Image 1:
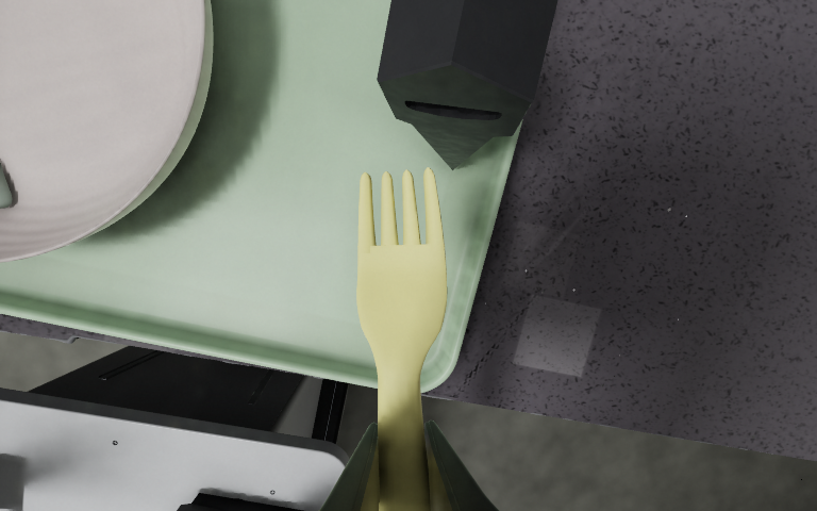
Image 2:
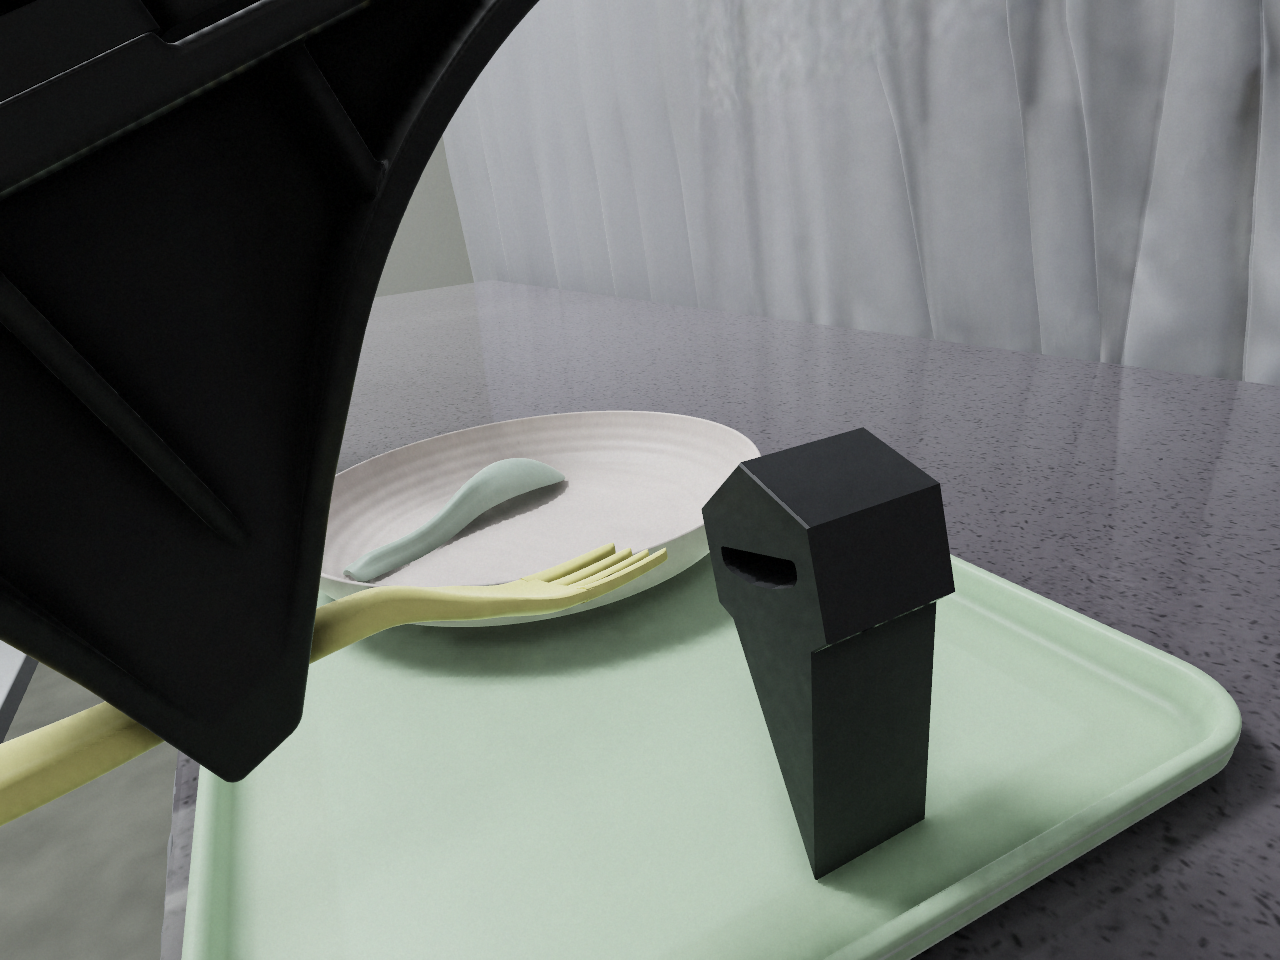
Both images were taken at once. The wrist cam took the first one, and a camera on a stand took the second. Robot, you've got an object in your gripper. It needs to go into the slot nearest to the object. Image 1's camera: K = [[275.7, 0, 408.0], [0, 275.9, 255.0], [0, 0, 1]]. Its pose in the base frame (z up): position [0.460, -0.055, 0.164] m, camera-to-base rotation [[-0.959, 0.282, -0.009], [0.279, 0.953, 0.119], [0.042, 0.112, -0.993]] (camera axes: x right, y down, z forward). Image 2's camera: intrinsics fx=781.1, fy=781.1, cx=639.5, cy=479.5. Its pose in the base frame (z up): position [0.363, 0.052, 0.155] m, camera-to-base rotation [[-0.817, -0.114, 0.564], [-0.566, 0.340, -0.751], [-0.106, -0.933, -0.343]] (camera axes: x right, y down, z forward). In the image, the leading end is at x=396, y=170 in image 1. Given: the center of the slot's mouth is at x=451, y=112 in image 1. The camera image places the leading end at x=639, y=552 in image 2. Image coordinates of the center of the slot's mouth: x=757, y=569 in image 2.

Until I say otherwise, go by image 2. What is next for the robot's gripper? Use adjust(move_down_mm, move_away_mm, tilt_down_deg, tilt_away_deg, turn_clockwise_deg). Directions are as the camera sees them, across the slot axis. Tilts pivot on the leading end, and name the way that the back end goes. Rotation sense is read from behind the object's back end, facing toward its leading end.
adjust(11.6, -7.8, -7, 12, 0)
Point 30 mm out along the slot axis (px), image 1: x=430, y=210
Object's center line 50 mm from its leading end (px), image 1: x=404, y=339
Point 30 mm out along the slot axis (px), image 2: x=634, y=613
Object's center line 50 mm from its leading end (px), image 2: x=429, y=654
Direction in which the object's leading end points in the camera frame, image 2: [0.75, -0.31, 0.59]
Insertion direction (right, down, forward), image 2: [0.88, -0.25, 0.40]
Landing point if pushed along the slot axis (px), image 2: x=723, y=525
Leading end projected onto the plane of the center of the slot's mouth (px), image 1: x=412, y=92
